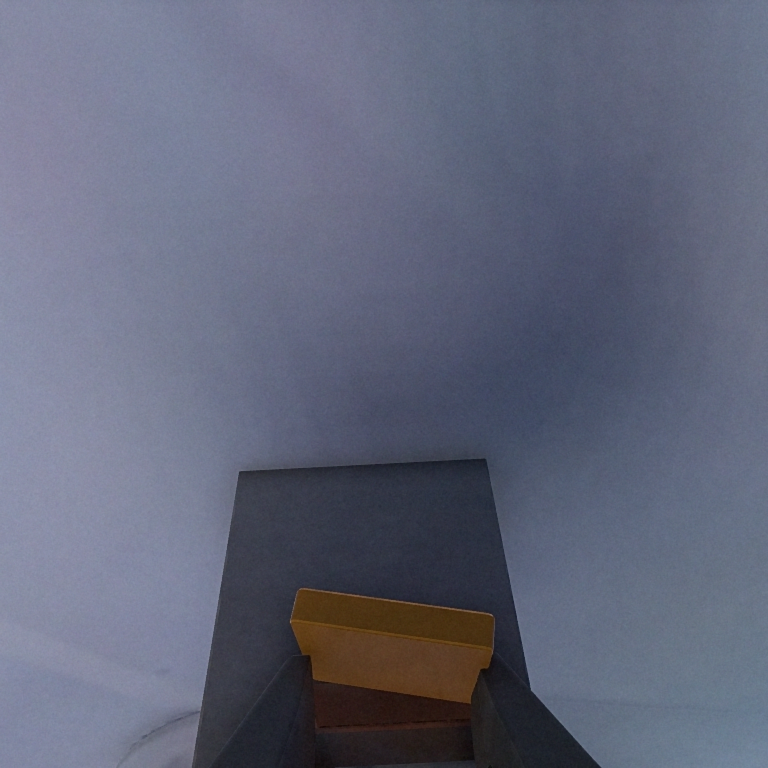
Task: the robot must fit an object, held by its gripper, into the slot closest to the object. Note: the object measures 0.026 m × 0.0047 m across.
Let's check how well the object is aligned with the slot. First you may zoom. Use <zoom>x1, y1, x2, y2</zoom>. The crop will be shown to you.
<zoom>250, 390, 590, 730</zoom>
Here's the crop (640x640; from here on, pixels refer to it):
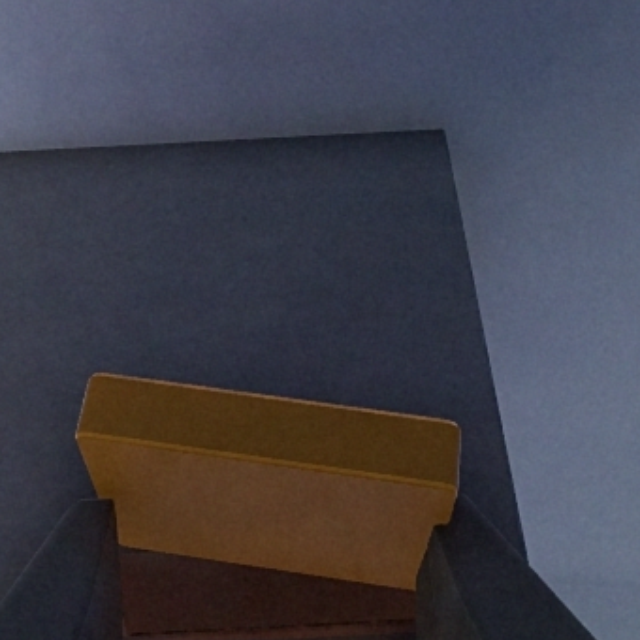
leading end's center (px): (274, 539)
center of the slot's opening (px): (277, 586)
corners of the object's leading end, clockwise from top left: (127, 488), (433, 533), (429, 593), (115, 545)
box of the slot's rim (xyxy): [105, 536, 453, 637]
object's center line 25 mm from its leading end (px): (267, 432)
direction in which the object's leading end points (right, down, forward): [0.03, 0.62, 0.79]
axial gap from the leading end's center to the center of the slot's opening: 3 mm
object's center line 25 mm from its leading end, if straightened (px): (264, 370)
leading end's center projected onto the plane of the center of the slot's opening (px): (275, 558)
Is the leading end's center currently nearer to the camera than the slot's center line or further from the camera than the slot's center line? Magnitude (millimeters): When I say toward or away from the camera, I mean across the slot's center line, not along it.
further, 2 mm
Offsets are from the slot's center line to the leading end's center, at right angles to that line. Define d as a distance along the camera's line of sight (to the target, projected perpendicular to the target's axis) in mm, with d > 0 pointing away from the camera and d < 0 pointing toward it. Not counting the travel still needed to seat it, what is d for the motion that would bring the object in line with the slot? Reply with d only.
-2
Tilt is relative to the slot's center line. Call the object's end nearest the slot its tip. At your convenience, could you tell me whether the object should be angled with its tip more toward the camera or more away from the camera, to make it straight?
Toward
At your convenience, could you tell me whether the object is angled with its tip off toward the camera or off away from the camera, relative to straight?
Away
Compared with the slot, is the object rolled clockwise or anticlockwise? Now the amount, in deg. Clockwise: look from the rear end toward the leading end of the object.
clockwise, 11°
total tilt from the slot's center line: 11°
